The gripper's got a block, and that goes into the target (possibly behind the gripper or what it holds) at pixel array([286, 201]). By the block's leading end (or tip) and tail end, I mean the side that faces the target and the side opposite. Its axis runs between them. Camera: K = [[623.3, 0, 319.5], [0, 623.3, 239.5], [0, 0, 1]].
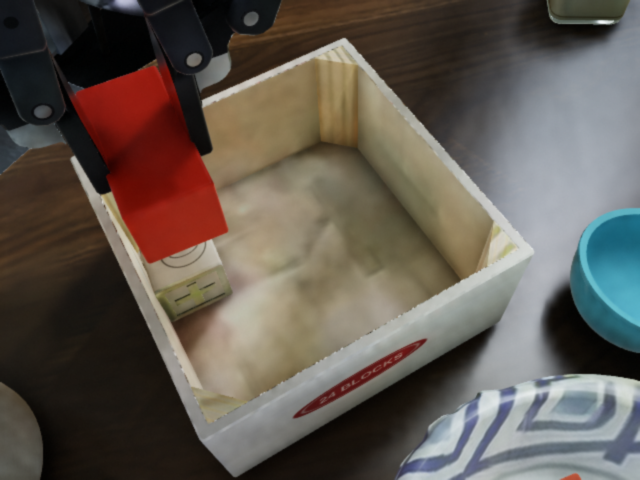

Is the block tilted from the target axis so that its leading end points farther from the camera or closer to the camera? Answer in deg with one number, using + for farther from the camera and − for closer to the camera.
-1

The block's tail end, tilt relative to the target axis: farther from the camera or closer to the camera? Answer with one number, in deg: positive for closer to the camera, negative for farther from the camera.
-1

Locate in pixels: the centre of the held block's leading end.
[162, 186]

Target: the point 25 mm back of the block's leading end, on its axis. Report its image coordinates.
[143, 141]

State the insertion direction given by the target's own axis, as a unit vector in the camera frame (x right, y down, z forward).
[0.05, 0.51, 0.86]

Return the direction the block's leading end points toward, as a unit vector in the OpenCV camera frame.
[0.04, 0.53, 0.85]

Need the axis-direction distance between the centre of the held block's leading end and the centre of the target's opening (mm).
14.2 mm

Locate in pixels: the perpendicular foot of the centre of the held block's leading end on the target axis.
[282, 179]

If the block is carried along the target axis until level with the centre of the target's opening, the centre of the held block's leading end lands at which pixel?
[172, 208]

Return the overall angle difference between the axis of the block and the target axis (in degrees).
1°
